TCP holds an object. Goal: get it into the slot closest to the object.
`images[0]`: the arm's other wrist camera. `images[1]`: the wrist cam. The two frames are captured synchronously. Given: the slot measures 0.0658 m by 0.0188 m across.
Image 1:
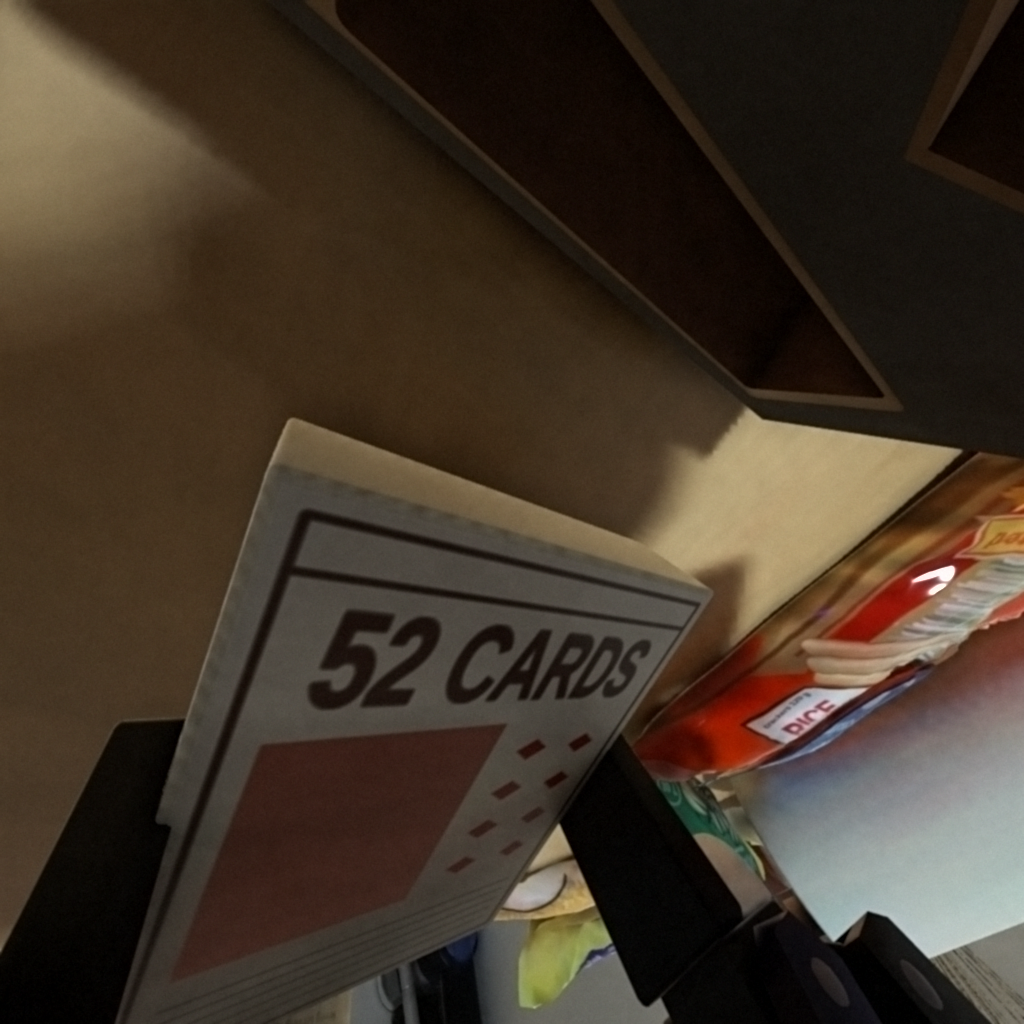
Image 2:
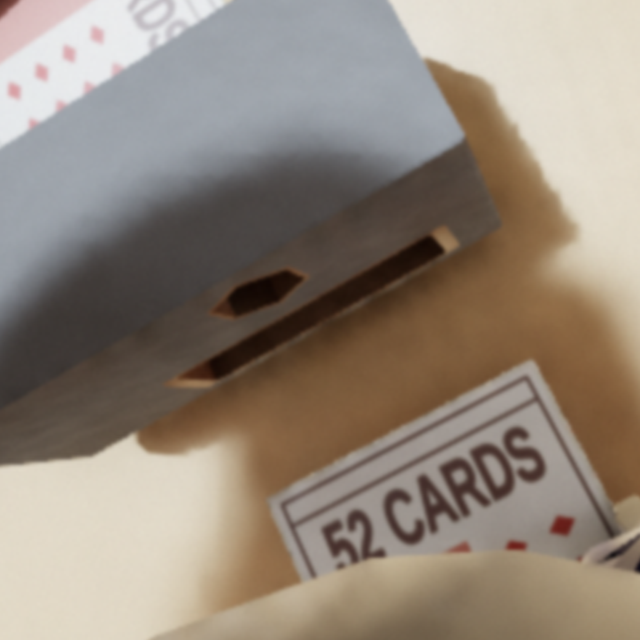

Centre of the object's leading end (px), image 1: (549, 522)
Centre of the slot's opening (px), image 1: (666, 247)
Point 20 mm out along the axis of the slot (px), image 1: (576, 426)
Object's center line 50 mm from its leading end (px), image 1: (413, 778)
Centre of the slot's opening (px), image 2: (315, 313)
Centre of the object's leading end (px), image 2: (403, 428)
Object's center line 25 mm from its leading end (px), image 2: (454, 531)
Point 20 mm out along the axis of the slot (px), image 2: (352, 390)
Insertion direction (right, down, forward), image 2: [-0.45, -0.87, 0.21]
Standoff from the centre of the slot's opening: 32.7 mm
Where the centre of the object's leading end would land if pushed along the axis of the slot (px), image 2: (342, 303)
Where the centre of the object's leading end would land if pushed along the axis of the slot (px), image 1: (671, 287)
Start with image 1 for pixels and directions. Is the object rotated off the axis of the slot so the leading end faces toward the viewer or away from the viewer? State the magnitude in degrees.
Toward, 1°
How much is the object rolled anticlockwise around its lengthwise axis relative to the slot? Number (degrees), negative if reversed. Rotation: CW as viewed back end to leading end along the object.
-6
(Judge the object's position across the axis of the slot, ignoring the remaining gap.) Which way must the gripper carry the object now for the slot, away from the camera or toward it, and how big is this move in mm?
Toward the camera, 6.6 mm.
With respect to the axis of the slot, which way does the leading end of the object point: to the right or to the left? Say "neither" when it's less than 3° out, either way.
neither
